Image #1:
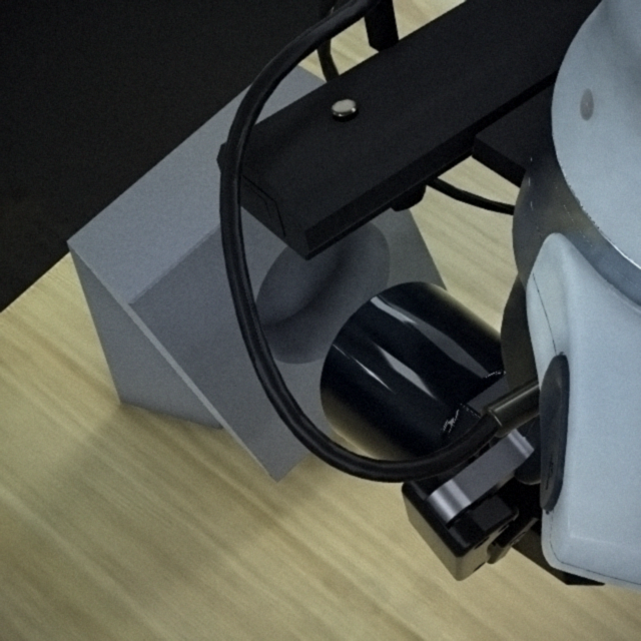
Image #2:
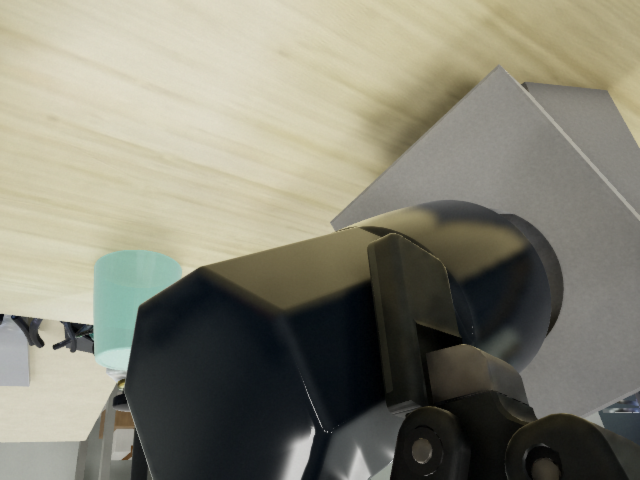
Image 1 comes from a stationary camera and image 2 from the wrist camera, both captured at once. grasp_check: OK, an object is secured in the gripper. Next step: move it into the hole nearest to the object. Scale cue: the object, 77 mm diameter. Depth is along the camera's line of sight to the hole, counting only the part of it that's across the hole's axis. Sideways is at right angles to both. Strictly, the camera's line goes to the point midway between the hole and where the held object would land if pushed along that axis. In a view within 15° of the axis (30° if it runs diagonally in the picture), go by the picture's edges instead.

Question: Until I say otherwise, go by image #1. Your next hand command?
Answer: Swing the object's tail end 3 degrees down in the image and 7 degrees farther from the camera, pivoting on its leading end. Move the object 5.2 mm up in the image and 8.9 mm farther from the camera. Then guide it straight in.

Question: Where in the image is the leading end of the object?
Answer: (393, 363)

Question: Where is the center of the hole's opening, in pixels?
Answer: (324, 292)

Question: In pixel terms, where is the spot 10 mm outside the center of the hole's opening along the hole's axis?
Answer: (336, 302)

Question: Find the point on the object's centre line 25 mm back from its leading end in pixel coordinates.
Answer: (429, 389)

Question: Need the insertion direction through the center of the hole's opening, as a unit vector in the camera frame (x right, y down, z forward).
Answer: [-0.58, -0.49, 0.65]

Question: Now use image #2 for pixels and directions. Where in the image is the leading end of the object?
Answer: (448, 295)

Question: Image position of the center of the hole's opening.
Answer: (480, 284)

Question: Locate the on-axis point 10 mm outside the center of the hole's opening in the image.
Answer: (473, 285)

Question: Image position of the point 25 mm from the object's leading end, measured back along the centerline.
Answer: (424, 307)

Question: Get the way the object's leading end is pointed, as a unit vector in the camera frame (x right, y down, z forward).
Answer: [0.56, -0.07, 0.83]

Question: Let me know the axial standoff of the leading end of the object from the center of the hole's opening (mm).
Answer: 64.5

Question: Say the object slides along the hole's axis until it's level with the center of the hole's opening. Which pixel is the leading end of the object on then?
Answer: (500, 289)

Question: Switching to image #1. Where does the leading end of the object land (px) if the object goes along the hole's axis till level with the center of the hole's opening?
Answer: (307, 292)
